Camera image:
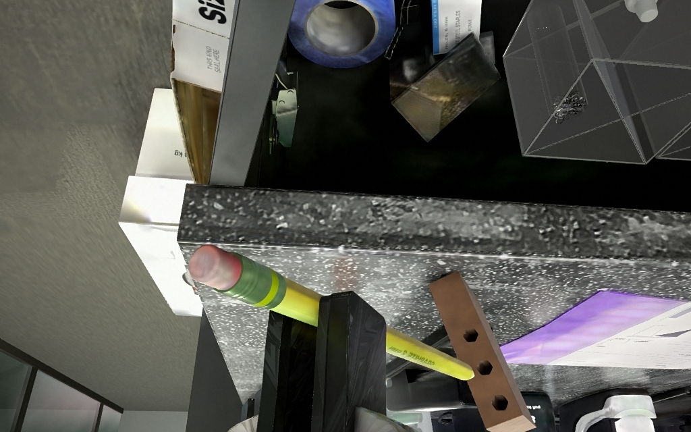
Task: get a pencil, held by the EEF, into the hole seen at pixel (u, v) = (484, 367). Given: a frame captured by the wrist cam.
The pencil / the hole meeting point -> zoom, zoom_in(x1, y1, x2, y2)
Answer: zoom_in(420, 332, 520, 432)
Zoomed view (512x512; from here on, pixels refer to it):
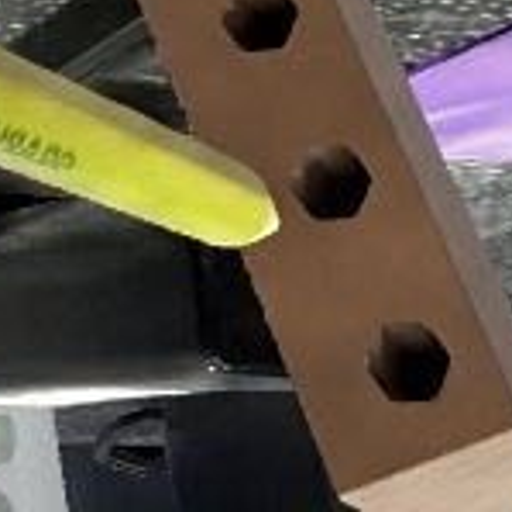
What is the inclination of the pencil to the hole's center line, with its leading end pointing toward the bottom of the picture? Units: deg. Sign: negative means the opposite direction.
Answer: -5
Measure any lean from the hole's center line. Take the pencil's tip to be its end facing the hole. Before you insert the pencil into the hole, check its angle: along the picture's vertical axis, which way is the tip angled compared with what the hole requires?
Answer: Up
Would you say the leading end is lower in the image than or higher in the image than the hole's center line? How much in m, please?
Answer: Lower, 0.0086 m
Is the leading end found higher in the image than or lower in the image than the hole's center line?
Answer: Lower
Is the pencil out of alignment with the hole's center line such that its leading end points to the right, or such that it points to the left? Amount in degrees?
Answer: Right, 2°
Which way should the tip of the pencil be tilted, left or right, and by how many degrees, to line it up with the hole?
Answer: Left, 2 degrees
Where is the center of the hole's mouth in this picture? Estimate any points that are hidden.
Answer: (330,182)
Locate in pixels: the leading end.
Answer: (278,225)
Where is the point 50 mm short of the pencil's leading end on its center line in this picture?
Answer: (116,156)
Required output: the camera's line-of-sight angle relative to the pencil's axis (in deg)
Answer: 15°
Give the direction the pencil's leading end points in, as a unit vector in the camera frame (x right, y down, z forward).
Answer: [0.45, 0.36, 0.82]
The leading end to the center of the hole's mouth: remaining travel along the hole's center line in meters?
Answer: 0.0238 m
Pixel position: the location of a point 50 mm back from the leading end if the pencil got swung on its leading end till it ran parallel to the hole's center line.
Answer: (137,100)
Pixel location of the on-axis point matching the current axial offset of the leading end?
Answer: (279,129)
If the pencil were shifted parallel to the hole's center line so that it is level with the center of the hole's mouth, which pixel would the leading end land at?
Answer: (330,271)
